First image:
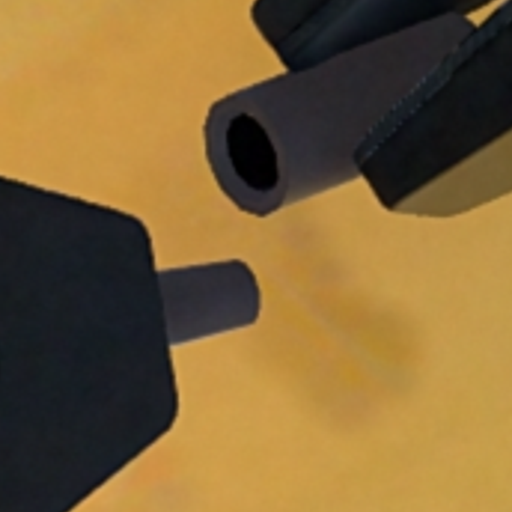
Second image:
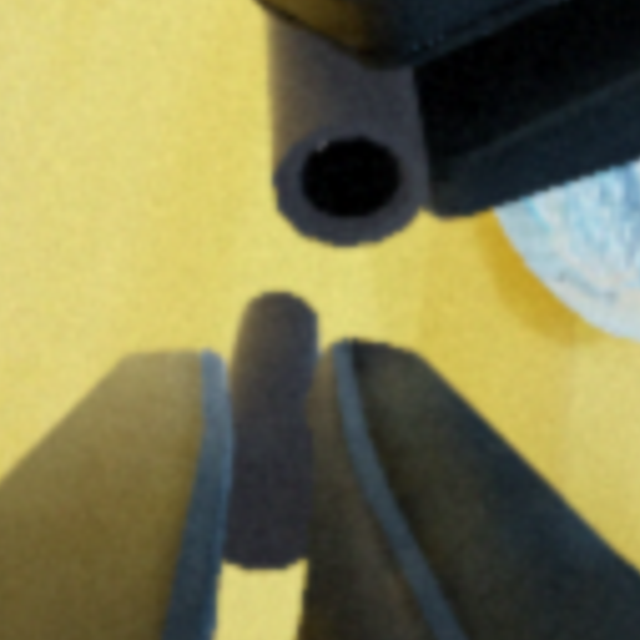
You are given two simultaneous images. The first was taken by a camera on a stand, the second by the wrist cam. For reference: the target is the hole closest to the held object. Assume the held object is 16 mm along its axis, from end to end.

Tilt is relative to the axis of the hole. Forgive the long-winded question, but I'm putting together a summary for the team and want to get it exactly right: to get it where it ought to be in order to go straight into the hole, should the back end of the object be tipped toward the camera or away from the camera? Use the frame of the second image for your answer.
Away
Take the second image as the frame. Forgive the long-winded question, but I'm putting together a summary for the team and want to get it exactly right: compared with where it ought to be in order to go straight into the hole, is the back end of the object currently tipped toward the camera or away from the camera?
Toward
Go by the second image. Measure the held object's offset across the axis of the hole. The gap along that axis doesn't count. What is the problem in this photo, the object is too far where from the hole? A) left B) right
A
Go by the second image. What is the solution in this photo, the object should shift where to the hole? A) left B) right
B
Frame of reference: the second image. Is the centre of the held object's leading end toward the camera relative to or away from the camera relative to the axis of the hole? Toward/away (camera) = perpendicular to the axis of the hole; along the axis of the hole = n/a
Away
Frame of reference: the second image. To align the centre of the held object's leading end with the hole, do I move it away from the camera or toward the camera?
Toward
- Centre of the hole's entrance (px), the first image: [247, 155]
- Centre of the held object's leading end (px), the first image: [242, 292]
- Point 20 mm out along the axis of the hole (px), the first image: [10, 245]
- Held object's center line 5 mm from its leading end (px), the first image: [178, 305]
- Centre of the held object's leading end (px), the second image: [279, 326]
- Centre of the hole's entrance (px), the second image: [351, 185]
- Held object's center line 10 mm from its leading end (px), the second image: [268, 438]
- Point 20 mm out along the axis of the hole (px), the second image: [372, 463]
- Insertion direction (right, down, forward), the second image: [-0.02, -0.48, 0.88]
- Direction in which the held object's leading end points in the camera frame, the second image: [0.05, -0.35, 0.94]
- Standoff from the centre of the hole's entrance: 1.4 mm
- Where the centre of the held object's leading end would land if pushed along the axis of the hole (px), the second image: [278, 309]
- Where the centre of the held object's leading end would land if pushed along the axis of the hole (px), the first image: [258, 286]
